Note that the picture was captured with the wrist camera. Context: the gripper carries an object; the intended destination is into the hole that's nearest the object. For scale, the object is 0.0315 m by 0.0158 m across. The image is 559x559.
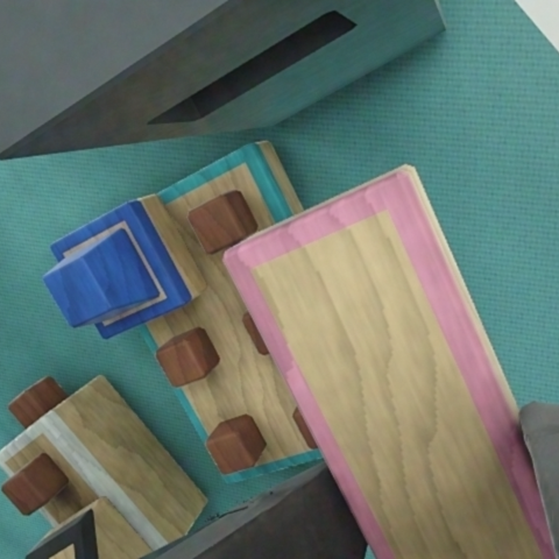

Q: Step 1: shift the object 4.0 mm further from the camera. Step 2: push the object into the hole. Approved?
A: Yes. It's already straight, so go ahead.
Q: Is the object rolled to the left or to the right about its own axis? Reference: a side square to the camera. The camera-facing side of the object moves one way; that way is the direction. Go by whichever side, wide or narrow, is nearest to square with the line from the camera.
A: left
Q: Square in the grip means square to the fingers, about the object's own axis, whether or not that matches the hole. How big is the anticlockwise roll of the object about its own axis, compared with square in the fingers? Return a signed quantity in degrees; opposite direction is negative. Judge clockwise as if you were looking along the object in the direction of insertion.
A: -1
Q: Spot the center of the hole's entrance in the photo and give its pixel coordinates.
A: [253, 74]
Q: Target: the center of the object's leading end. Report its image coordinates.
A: [316, 206]
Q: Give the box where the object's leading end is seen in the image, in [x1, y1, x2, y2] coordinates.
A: [216, 160, 412, 255]
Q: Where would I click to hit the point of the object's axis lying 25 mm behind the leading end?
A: [380, 342]
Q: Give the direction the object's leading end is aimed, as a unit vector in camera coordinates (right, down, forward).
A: [-0.43, -0.89, -0.17]
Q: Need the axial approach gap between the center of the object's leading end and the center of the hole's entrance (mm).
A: 23.2
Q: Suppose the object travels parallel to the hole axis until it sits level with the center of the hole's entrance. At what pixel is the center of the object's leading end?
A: [250, 69]
